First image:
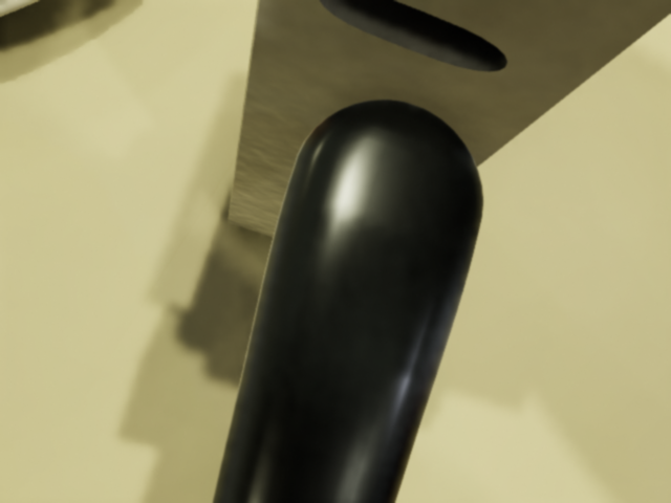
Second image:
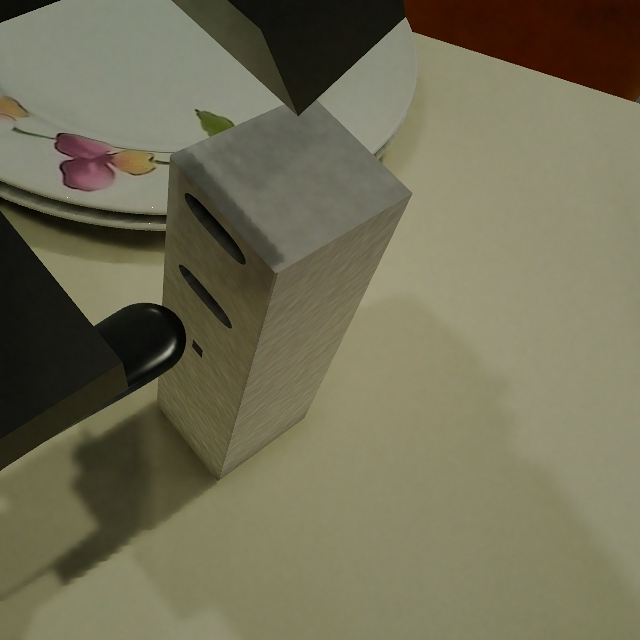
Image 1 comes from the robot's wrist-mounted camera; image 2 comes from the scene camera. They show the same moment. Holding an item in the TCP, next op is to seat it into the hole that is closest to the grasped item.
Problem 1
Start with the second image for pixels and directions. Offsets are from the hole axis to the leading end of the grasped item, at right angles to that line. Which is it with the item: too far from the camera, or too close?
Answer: Too close to the camera, 1.6 mm.
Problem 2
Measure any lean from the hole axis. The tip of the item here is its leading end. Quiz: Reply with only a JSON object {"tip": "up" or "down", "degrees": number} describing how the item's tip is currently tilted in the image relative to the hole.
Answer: {"tip": "up", "degrees": 4}
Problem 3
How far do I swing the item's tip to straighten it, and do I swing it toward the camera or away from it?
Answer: 4°, away from the camera
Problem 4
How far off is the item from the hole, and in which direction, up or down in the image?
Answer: 1.2 mm down
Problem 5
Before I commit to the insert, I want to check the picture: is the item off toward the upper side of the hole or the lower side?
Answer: It's off toward the lower side in the picture.
